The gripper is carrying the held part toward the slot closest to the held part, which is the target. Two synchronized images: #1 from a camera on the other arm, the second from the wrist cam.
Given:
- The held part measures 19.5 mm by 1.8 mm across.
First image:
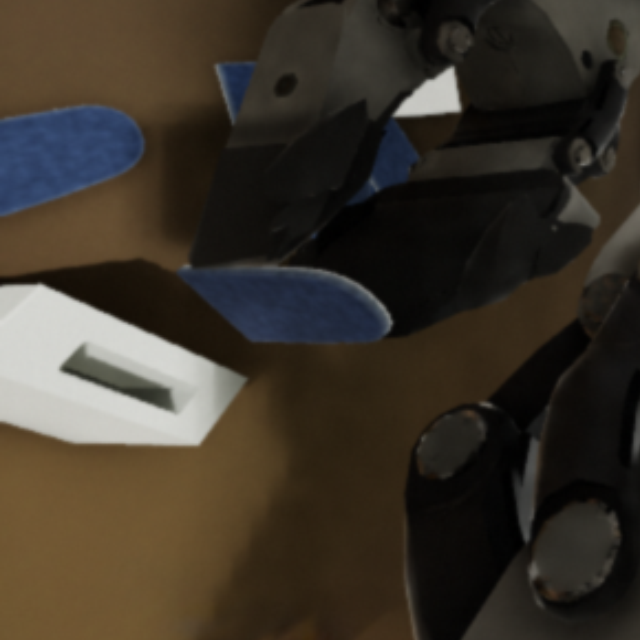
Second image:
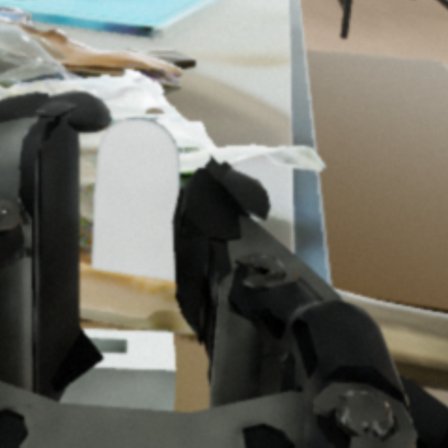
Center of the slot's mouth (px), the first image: (134, 379)
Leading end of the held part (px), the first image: (218, 304)
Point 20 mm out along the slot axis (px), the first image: (213, 379)
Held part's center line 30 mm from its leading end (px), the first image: (346, 307)
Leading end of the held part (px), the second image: (133, 273)
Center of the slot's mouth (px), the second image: (81, 344)
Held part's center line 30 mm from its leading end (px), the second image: (138, 149)
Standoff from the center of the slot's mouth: 27 mm
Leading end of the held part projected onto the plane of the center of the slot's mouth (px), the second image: (130, 371)
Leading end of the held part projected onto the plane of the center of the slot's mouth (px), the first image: (110, 308)
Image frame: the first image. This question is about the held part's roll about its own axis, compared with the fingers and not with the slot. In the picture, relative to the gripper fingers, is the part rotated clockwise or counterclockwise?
It's rotated clockwise.
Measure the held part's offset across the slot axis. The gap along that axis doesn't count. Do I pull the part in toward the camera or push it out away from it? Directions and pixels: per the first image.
Push it out away from the camera, 7 mm.
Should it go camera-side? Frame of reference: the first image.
No.
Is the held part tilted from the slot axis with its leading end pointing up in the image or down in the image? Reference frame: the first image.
Up
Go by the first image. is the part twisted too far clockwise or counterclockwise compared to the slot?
clockwise
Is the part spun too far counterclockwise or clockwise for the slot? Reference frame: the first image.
Clockwise
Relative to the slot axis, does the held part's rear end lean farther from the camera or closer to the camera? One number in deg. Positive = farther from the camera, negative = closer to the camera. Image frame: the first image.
-1
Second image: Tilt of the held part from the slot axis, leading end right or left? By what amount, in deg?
0°
